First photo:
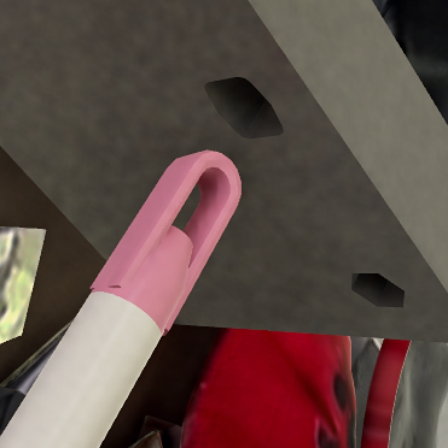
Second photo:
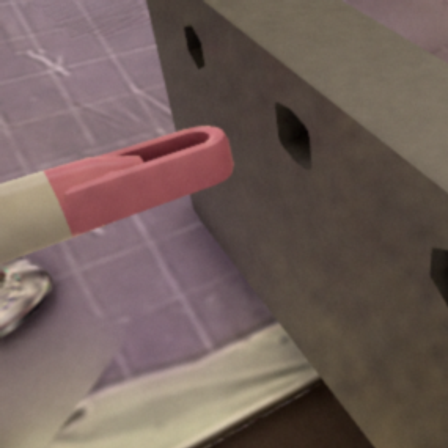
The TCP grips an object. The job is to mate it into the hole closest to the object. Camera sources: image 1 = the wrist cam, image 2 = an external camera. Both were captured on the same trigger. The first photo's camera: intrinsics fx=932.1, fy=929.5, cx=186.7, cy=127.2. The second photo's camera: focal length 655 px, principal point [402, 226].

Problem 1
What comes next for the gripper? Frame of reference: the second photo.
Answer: Shift the object 2 mm down in the image. Then guide it straight in.
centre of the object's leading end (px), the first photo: [216, 161]
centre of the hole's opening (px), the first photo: [243, 108]
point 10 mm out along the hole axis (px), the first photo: [220, 147]
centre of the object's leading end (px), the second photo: [228, 147]
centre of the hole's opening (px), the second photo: [293, 136]
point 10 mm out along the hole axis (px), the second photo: [250, 150]
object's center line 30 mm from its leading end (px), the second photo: [74, 198]
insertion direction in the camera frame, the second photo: [0.81, -0.36, 0.47]
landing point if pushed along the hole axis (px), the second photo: [291, 126]
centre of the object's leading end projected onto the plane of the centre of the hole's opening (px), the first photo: [250, 105]
